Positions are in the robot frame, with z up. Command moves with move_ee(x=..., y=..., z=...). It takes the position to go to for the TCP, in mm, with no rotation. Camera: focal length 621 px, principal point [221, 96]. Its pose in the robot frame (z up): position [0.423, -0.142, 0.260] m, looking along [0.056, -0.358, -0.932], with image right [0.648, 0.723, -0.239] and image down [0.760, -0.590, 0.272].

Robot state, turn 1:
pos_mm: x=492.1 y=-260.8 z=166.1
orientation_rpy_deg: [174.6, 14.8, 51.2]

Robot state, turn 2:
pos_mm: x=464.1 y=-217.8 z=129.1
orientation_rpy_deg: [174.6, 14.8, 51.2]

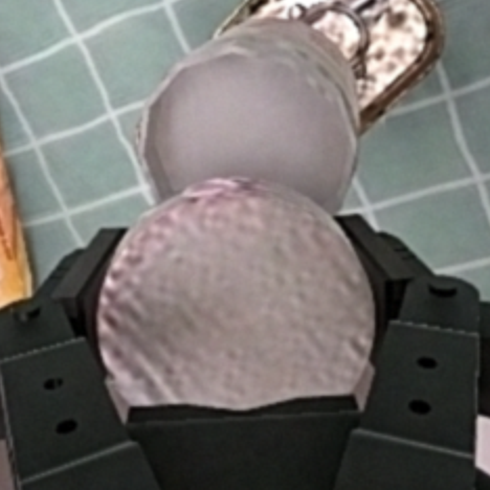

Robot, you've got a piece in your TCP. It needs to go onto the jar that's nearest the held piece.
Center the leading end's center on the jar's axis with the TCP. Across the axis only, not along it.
move_ee(x=442.4, y=-200.6, z=129.1)

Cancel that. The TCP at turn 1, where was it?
x=492.1 y=-260.8 z=166.1

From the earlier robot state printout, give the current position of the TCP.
x=464.1 y=-217.8 z=129.1

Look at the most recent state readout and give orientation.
[174.6, 14.8, 51.2]
